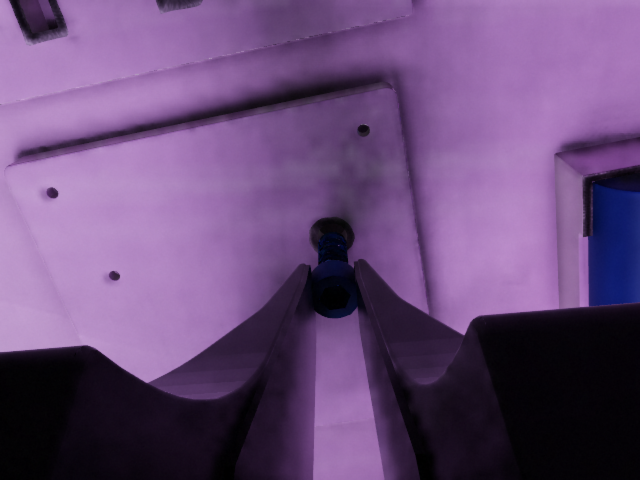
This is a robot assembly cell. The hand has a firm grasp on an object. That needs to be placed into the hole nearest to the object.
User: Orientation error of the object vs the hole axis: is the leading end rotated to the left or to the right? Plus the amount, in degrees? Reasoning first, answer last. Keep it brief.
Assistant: Leading end at (332, 243)
20 mm back along its center line: (334, 280)
If it were straight, that would be at (333, 277)
The difference has a component of 0.8 px to the right
At about 3.9 px/mm, that's 0.8 / 3.9 = 0.2 mm
Its rear end leans asin(0.2 / 20) = 1° that way, so its leading end points to the left
Answer: 1 degree left
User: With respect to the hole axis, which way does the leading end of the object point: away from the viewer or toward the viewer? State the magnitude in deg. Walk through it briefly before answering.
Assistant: If it were straight, the object would be seen about 26° from end-on
It's seen about 28° from end-on
Its rear end leans 28 - 26 = 2° away from the viewer, so its leading end points toward the viewer
Answer: 2 degrees toward
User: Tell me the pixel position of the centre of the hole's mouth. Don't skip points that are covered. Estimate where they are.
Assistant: (332, 237)
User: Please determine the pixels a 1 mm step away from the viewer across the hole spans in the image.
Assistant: 3.1
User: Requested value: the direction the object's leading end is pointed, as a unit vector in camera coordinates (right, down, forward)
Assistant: [0.00, -0.46, 0.89]
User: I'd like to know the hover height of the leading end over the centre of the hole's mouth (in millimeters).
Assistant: 3.8
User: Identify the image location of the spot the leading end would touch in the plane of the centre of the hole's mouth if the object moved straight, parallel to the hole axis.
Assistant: (332, 238)
